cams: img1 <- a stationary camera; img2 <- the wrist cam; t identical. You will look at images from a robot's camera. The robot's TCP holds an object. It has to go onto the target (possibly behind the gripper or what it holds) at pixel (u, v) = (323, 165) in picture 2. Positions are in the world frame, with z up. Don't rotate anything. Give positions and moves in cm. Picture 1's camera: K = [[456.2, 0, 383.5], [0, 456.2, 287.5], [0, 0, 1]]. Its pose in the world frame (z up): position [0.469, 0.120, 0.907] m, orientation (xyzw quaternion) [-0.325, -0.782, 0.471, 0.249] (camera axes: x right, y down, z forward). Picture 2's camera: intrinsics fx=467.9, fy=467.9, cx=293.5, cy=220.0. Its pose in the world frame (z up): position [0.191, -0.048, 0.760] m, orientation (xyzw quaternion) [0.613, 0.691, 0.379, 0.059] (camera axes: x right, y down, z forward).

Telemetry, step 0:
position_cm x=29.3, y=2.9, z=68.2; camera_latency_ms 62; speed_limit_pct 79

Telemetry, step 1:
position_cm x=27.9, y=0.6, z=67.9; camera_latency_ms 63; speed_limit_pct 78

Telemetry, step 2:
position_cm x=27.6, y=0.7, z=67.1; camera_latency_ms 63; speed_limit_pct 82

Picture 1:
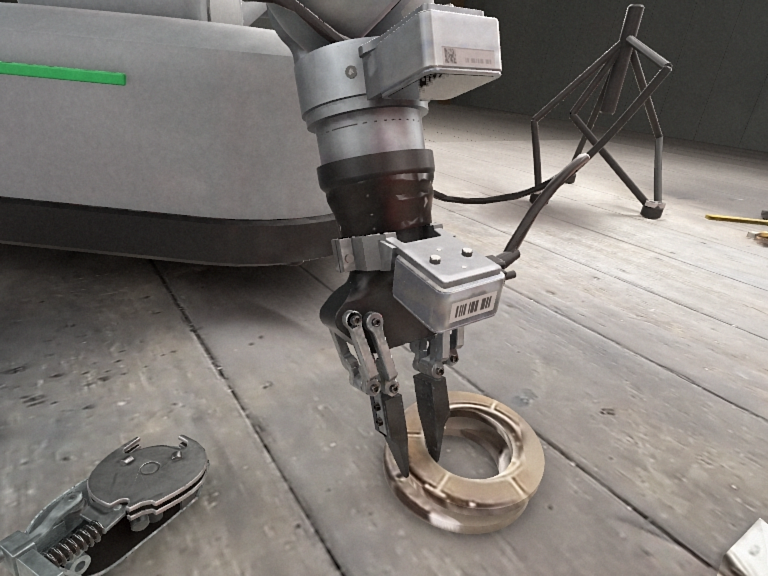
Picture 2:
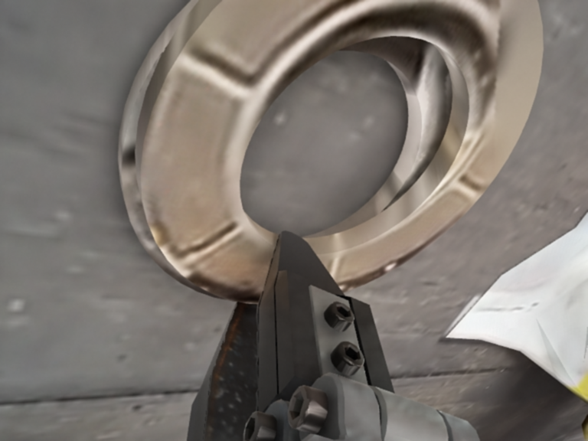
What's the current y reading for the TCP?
0.7 cm
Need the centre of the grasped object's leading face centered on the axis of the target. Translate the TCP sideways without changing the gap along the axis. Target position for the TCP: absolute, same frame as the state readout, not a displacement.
x=28.5, y=0.5, z=67.1
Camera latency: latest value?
63 ms
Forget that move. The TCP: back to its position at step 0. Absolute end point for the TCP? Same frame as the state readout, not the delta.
x=29.3, y=2.9, z=68.2
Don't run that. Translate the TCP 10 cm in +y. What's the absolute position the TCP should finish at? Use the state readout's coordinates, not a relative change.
x=27.6, y=10.7, z=67.1
